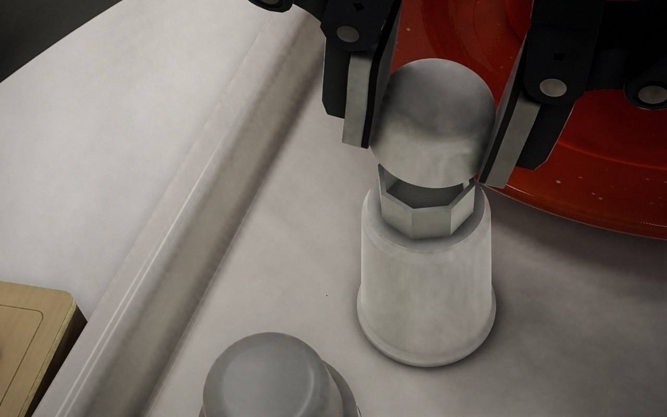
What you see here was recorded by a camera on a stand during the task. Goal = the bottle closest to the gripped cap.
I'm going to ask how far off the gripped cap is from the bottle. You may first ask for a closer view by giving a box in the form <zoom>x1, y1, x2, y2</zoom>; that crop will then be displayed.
<zoom>350, 50, 530, 230</zoom>
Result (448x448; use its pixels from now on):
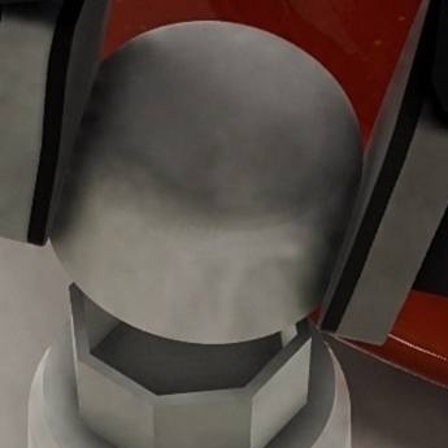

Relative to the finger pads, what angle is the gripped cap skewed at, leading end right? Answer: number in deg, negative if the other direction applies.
0

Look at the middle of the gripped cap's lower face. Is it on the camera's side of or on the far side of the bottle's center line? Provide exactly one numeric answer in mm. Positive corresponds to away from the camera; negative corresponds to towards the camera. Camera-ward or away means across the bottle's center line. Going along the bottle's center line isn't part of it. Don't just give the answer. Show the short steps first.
Leading end at (198, 213), bottle at (187, 310)
Gap along the axis ≈ 9.8 mm
Pushed straight on, it lands at (197, 275)
Its miss has a component of 35.6 px away from the camera
Scale that way ≈ 7.13 px/mm
Offset = 35.6 / 7.13 = 5.0 mm
=> +5.0

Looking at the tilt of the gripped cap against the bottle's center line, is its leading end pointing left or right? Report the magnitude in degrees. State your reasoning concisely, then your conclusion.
Leading end at (198, 213)
10 mm back along its center line: (213, 154)
If it were straight, that would be at (198, 145)
The difference has a component of 15.6 px right
At about 10.07 px/mm, that's 15.6 / 10.07 = 1.5 mm
Its top leans asin(1.5 / 10) = 9° that way, so its leading end points left
=> 9° left

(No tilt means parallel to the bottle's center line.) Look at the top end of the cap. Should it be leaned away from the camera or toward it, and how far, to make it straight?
Away from the camera, 6 degrees

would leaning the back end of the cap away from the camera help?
yes

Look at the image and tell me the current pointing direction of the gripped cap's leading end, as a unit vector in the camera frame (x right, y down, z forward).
[-0.06, 0.52, 0.85]
